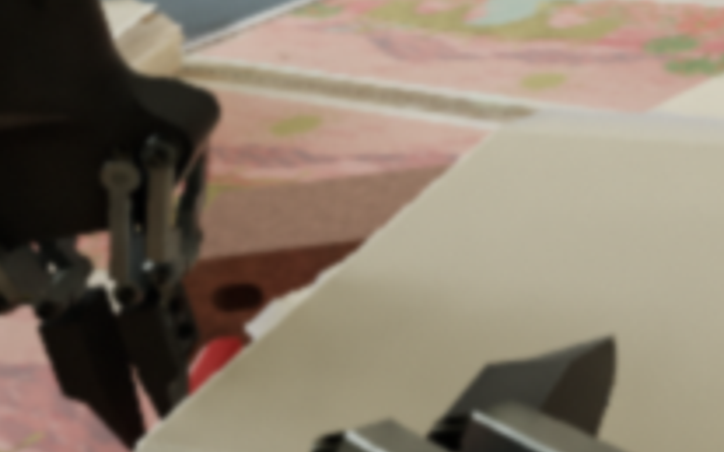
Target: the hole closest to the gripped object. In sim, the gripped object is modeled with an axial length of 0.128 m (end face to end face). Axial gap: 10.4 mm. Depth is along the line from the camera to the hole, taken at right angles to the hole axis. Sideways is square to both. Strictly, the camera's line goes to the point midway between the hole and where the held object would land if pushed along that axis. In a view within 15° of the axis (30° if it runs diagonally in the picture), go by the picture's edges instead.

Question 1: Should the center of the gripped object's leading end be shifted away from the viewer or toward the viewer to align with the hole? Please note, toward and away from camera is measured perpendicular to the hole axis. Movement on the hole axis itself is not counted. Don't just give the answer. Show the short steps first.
Leading end at x=228, y=340, hole at x=237, y=297
Gap along the axis ≈ 10.4 mm
Pushed straight in, it lands at x=237, y=325
Its miss has a component of 25.1 px away from the viewer
Scale that way ≈ 2.37 px/mm
Offset = 25.1 / 2.37 = 10.6 mm
=> toward

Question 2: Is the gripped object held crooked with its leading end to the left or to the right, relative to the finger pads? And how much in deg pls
left, 1°
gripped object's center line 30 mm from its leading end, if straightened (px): x=199, y=386
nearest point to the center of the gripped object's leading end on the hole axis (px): x=228, y=312
